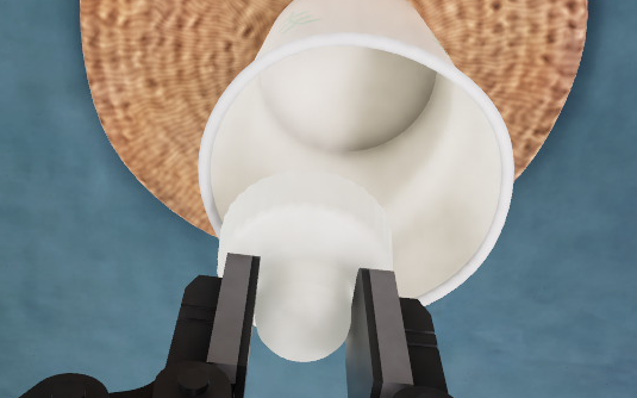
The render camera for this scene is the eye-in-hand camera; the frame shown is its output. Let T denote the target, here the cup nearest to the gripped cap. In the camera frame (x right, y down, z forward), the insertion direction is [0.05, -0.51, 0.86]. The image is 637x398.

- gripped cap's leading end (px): (305, 240)
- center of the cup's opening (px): (352, 191)
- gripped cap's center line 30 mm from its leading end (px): (302, 332)
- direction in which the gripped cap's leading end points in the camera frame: [0.06, -0.60, 0.80]
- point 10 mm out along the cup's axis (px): (353, 212)
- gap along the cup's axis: 8.6 mm
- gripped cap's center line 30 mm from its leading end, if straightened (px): (303, 319)
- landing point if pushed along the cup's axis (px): (306, 221)
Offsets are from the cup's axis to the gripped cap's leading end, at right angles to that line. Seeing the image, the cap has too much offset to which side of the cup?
The left
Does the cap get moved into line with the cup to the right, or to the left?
right
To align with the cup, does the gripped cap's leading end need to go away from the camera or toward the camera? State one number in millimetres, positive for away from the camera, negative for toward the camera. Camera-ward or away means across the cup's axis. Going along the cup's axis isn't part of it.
-7.8
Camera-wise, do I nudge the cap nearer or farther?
nearer
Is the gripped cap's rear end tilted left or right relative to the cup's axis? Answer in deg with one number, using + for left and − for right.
1
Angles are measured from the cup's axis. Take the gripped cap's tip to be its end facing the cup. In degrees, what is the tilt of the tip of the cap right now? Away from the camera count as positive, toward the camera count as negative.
-7°
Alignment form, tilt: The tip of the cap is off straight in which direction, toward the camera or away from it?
The tip is off straight by 7° toward the camera.
